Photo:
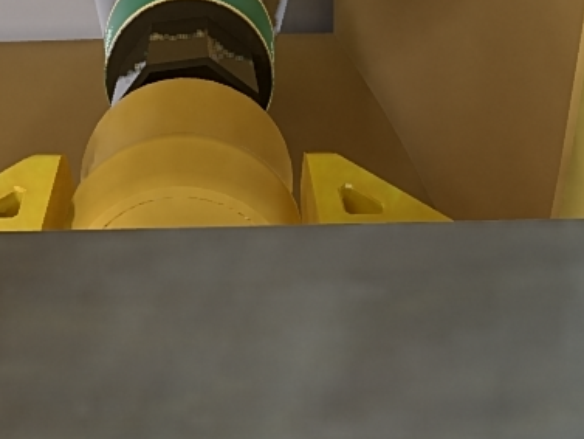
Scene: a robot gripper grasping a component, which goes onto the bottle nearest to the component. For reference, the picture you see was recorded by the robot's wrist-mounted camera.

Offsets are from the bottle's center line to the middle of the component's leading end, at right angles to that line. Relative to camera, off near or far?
Far
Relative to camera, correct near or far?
Near
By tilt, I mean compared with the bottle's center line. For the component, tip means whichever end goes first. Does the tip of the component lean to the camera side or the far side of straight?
It leans to the camera side, by 3°.
